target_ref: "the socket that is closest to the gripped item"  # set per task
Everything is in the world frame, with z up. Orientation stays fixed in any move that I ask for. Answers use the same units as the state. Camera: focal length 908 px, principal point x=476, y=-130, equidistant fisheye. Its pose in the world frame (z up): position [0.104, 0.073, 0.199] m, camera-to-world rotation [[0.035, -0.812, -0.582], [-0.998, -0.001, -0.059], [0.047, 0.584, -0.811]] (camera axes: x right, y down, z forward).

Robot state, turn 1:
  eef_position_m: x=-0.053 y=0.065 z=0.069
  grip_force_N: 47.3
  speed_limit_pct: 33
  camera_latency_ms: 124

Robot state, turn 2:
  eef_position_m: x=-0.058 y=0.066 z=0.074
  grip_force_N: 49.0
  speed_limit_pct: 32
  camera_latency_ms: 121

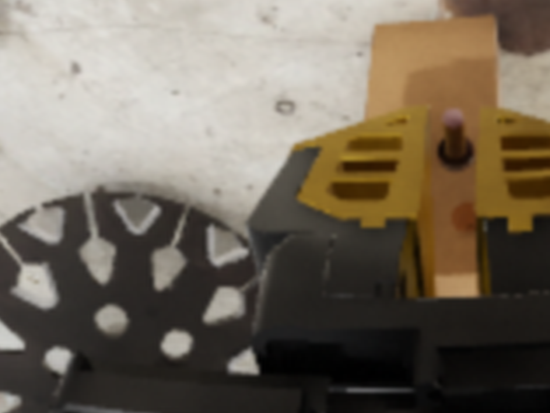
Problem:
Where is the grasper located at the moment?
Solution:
x=-0.058 y=0.066 z=0.074
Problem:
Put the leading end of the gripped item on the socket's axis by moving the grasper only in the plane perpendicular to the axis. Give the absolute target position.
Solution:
x=-0.058 y=0.066 z=0.071
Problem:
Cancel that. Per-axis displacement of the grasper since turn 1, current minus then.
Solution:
x=-0.005 y=0.001 z=0.005
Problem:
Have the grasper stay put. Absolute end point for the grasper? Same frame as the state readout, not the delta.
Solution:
x=-0.058 y=0.066 z=0.074
